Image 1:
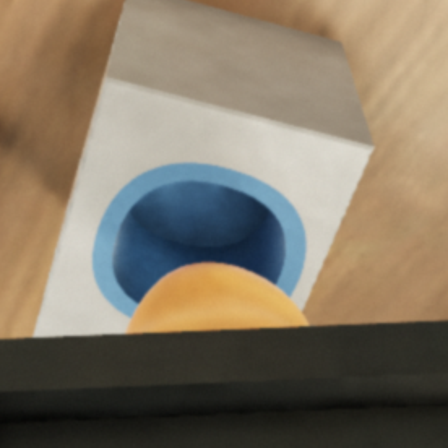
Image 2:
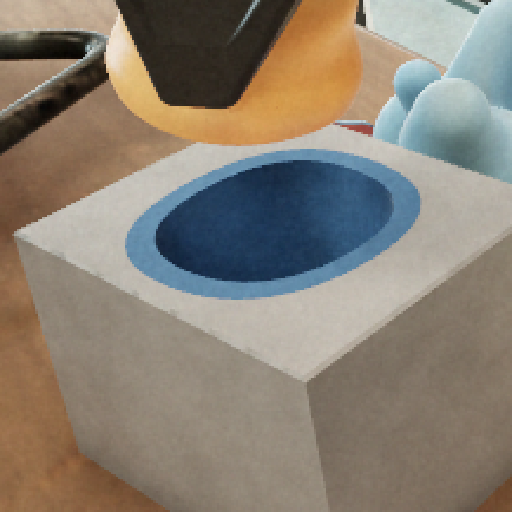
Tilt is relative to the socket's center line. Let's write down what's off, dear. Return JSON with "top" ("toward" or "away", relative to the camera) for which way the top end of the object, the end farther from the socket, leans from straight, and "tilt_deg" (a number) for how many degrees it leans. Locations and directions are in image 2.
{"top": "toward", "tilt_deg": 8}
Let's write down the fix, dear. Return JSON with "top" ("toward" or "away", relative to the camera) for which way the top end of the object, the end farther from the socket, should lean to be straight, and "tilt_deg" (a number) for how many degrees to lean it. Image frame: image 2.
{"top": "away", "tilt_deg": 8}
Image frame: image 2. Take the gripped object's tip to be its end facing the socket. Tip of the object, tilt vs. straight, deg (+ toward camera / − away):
-8°
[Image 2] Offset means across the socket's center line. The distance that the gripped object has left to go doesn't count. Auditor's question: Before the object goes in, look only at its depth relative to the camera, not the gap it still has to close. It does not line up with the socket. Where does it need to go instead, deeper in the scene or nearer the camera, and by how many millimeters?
Deeper in the scene, 3.2 mm
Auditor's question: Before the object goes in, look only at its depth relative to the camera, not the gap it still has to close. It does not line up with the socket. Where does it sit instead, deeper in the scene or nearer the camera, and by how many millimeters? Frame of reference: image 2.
Nearer the camera, 3.2 mm
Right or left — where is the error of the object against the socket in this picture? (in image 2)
Left
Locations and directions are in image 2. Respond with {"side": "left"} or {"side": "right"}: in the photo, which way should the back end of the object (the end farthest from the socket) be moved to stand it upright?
{"side": "left"}
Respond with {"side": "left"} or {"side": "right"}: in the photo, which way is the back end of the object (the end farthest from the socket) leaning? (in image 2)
{"side": "right"}
